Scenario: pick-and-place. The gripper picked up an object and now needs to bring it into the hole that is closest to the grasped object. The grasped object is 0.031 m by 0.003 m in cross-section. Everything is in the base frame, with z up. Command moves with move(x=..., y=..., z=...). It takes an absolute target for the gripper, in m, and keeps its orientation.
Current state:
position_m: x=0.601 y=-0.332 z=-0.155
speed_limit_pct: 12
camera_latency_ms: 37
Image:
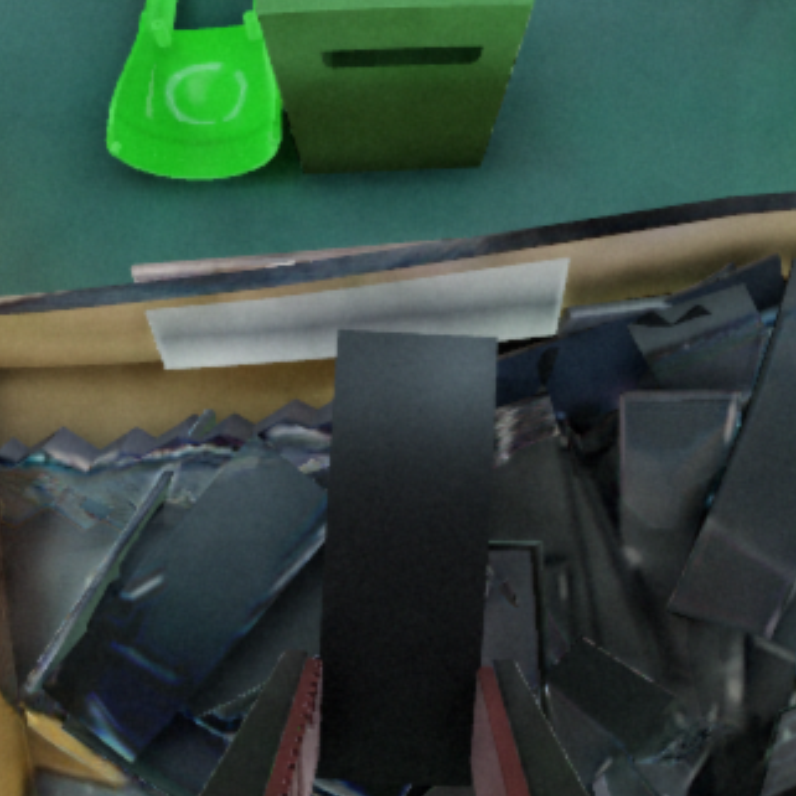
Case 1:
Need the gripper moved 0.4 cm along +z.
move(x=0.601, y=-0.332, z=-0.151)
